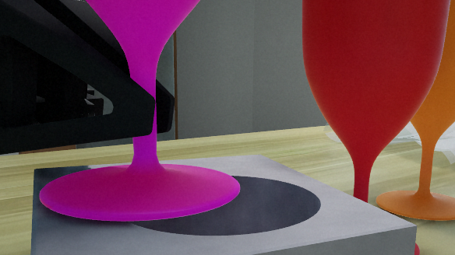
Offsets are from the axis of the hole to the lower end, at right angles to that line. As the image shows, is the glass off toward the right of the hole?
No

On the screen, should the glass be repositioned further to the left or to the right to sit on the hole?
It should be repositioned further to the right.

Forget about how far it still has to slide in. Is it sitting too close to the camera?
No

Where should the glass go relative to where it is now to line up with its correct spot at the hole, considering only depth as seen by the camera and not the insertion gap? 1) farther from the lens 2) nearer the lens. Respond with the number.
2
